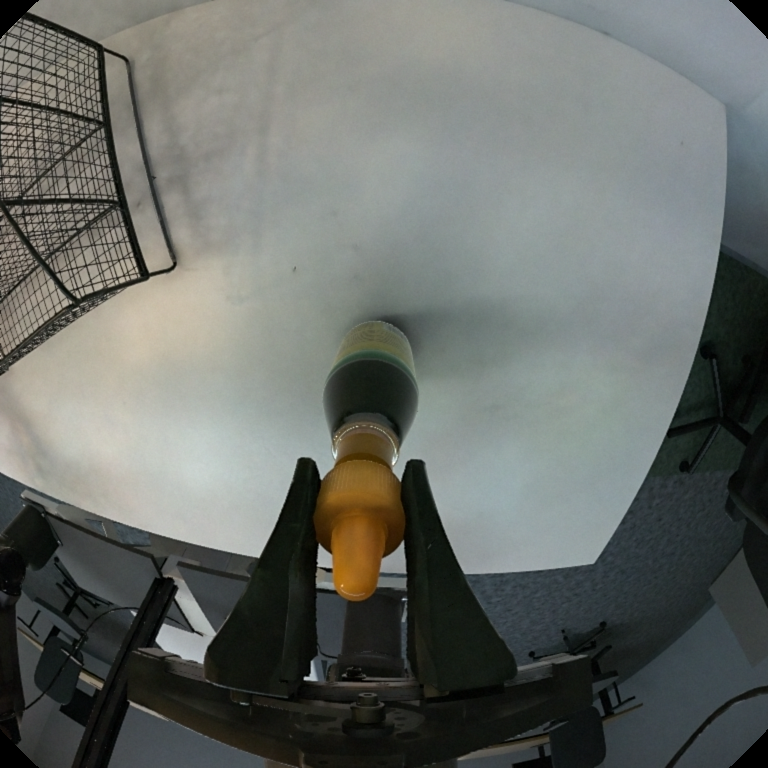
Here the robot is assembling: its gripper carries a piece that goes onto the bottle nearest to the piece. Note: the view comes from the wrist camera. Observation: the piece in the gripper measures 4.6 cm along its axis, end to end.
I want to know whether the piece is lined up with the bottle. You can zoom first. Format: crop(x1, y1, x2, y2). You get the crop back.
crop(180, 370, 530, 720)
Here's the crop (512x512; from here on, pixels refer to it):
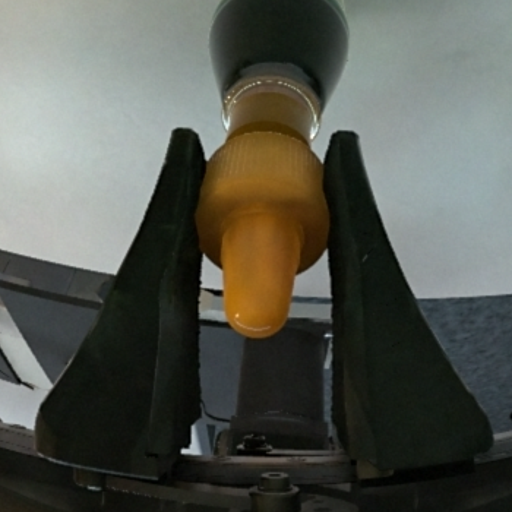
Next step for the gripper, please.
Tilt the piece's rear end 9.5 degrees away from the camera, pivoting on its leading end. Shift the piece 6 mm away from the camera. Then push it straight on.
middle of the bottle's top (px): x=267, y=157
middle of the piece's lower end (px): x=265, y=186
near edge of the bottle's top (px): x=270, y=120
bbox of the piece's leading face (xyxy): [202, 130, 328, 234]
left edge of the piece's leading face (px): x=202, y=179
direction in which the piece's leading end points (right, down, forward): [-0.02, -0.26, 0.97]
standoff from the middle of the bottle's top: 19 mm
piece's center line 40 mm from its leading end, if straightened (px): x=252, y=323
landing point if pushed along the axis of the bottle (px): x=269, y=140
